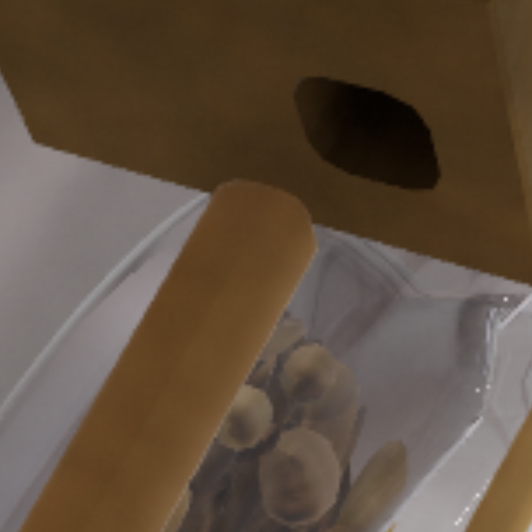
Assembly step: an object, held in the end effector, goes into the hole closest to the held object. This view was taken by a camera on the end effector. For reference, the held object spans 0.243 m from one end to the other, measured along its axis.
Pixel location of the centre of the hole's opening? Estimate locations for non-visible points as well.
(366, 134)
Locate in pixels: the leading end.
(273, 208)
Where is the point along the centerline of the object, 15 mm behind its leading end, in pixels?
(170, 392)
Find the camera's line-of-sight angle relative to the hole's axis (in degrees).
59
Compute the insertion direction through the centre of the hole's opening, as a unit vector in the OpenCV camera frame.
[0.50, -0.79, 0.34]
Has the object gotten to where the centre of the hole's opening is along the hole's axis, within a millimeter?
No
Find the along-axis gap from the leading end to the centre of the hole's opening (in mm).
7.3
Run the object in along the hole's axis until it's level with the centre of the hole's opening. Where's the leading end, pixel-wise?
(324, 127)
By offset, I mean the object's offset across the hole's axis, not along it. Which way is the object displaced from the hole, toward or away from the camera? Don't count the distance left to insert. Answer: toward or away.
away
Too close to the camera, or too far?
Too far.
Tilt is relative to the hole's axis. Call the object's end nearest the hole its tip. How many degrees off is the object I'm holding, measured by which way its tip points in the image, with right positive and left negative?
-2°
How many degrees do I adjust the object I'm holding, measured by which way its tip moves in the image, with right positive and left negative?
2°
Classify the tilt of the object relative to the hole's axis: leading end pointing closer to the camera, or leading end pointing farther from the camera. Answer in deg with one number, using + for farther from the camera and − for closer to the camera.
-2
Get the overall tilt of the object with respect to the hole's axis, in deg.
3
